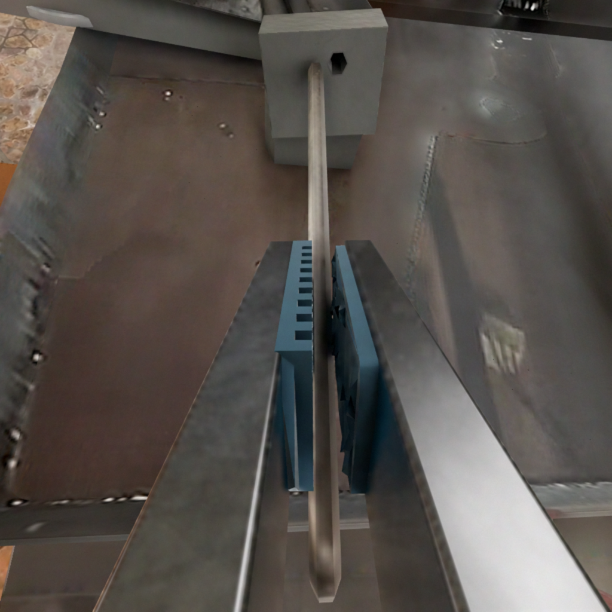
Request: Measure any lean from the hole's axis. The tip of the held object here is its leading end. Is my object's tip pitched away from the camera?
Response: No.
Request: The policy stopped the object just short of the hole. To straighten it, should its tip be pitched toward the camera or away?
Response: Its tip should be pitched away from the camera.
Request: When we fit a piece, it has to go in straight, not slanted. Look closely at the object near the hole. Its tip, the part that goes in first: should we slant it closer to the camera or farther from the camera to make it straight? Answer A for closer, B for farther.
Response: B
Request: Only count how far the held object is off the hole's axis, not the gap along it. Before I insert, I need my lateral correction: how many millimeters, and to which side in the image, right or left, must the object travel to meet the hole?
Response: 8.2 mm, right
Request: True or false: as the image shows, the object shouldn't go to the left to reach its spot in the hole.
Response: True
